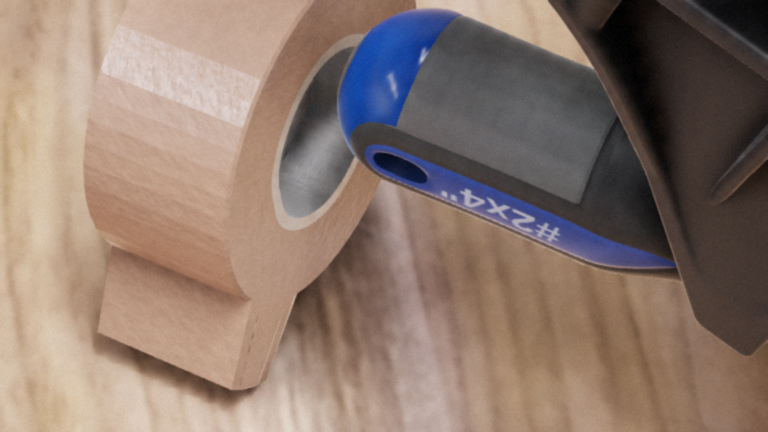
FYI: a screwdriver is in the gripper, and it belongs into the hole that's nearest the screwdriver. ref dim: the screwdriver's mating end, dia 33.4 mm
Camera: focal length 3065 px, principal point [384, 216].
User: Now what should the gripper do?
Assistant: Swing the screwdriver's back end 8 degrees closer to the camera, pivoting on its leading end. Shift the screwdriver 13.0 mm down in the image and 12.5 mm farther from the camera. Then slide it straight in.
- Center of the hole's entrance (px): [326, 132]
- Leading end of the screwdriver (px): [351, 67]
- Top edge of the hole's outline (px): [359, 46]
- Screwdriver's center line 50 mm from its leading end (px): [596, 169]
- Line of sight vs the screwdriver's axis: 75 degrees
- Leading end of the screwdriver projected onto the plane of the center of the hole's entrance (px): [327, 58]
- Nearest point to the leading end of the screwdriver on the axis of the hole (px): [350, 141]
